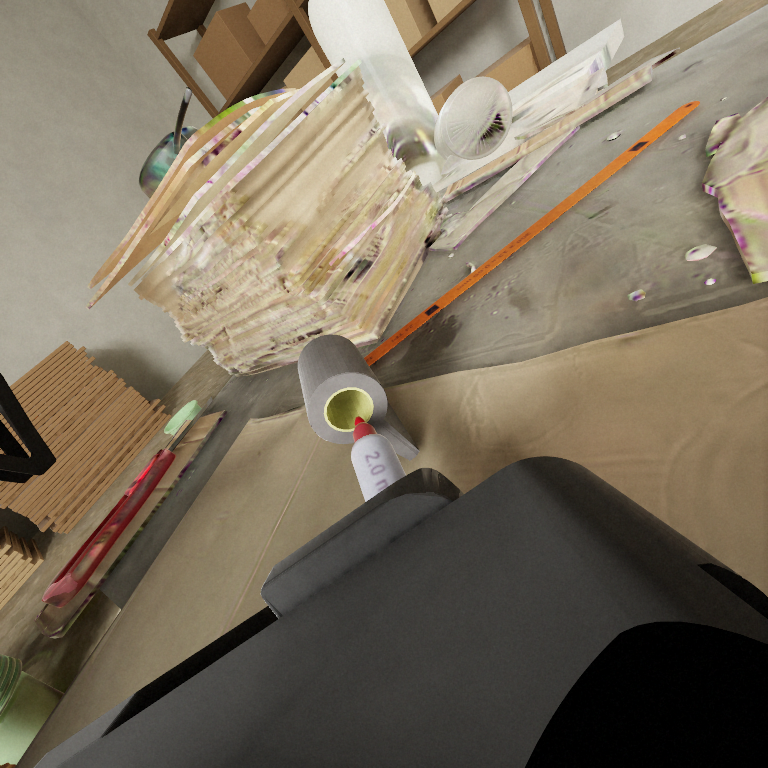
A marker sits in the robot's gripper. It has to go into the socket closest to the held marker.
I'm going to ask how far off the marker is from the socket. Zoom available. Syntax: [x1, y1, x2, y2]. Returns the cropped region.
[270, 360, 420, 510]
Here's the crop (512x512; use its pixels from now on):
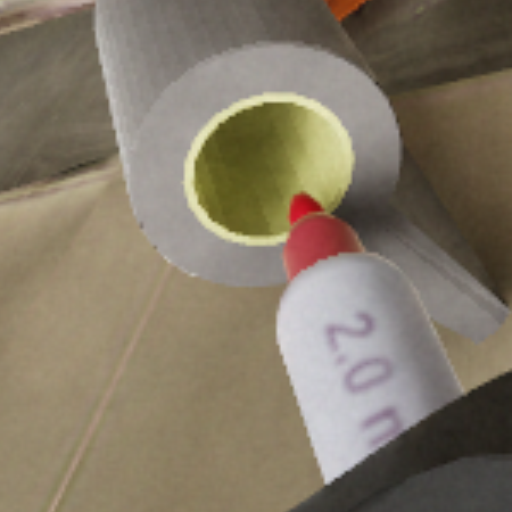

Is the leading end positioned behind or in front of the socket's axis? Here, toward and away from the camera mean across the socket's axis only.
Behind

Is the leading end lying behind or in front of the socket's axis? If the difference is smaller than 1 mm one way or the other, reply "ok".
Behind

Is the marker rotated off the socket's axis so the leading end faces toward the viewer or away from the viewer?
Toward

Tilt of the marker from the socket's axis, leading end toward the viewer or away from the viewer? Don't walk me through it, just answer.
Toward

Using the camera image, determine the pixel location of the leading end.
(299, 197)

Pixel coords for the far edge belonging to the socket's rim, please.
(295, 230)

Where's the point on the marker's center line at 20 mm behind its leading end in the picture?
(347, 317)

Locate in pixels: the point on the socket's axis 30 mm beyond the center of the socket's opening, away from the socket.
(330, 316)

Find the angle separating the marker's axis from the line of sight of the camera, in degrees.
45°

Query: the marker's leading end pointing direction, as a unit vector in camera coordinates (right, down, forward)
[-0.32, -0.59, 0.74]

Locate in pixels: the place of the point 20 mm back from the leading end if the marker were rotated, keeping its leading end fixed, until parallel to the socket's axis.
(340, 290)

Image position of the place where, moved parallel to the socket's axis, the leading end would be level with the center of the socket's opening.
(298, 196)
